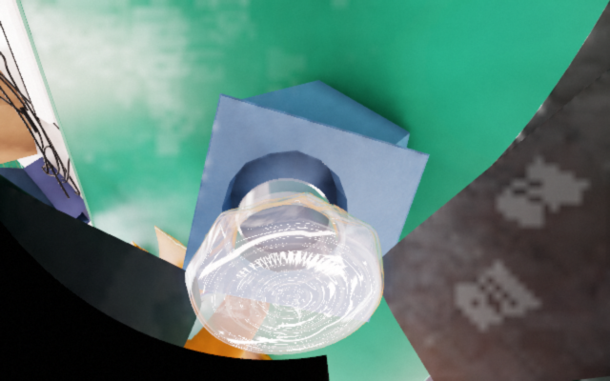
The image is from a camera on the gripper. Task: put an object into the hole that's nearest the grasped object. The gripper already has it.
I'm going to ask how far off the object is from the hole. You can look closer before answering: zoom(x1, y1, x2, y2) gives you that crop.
zoom(150, 80, 420, 350)
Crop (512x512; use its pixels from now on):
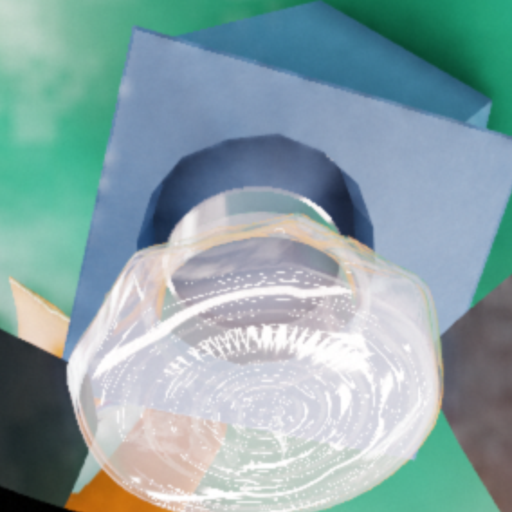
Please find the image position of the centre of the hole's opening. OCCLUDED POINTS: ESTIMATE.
(258, 255)
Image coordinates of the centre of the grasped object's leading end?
(255, 266)
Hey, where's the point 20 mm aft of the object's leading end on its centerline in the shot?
(259, 326)
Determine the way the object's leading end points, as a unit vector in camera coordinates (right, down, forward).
[-0.10, -0.51, 0.85]
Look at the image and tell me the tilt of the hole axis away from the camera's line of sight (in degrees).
18
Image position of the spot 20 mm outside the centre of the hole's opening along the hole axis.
(261, 284)
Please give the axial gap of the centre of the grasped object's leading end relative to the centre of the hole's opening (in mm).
8
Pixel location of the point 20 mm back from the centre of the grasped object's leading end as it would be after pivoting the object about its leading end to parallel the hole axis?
(258, 299)
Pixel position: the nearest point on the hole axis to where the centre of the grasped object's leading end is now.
(259, 266)
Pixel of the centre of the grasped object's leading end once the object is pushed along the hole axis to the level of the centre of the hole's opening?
(254, 255)
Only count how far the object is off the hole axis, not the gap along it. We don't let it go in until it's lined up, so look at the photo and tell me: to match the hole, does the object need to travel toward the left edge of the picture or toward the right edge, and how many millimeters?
Toward the right edge, 1 mm
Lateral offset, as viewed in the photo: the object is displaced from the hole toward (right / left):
Left
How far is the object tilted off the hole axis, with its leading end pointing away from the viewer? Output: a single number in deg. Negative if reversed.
-18
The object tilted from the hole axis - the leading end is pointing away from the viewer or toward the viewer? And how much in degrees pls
18° toward
